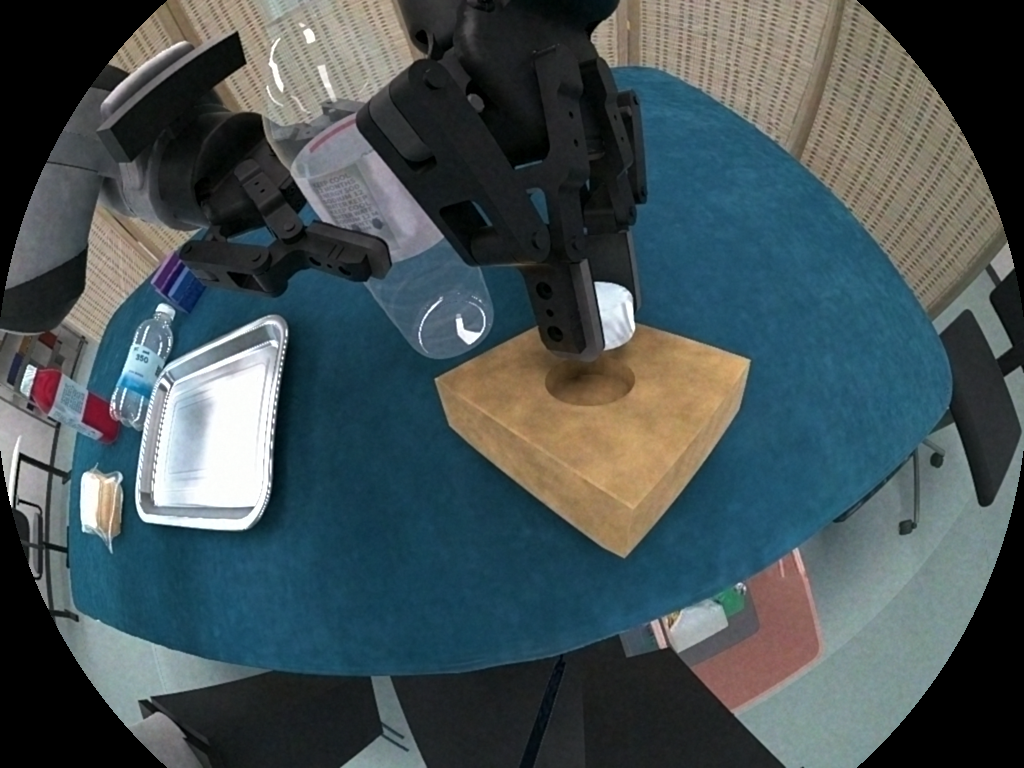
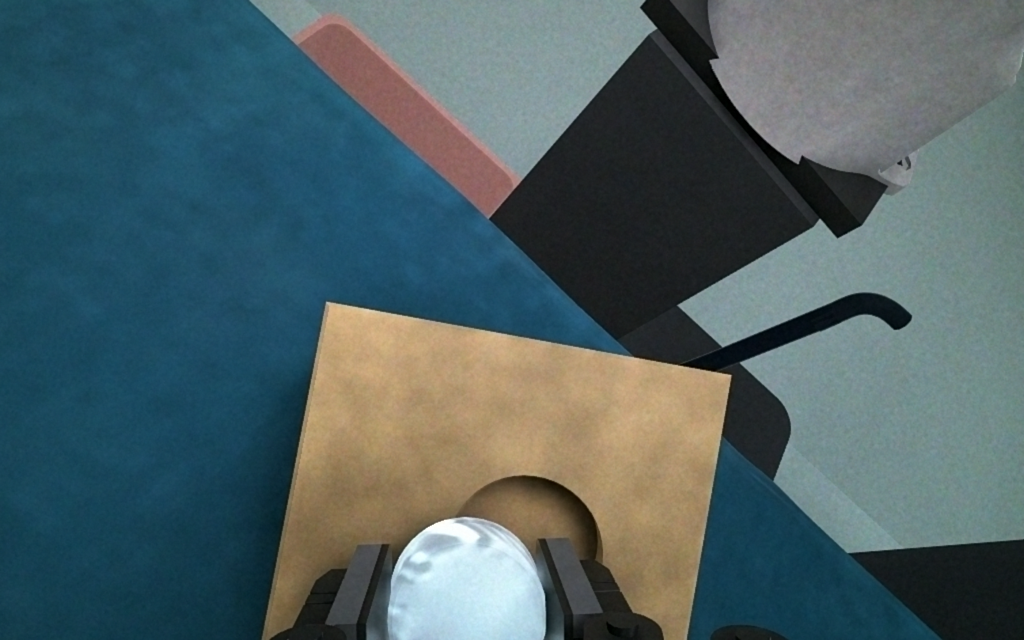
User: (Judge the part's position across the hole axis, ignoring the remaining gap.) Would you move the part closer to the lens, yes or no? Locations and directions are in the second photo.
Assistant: Yes

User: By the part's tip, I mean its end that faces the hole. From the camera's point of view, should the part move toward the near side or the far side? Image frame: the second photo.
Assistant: Toward the near side.

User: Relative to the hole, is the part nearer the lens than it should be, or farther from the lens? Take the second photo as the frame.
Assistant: Farther

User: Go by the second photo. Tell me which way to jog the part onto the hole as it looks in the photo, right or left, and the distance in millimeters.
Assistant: Right, 12.9 millimeters

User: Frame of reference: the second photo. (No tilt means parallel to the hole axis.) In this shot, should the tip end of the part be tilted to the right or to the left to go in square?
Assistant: It should be tilted to the right.
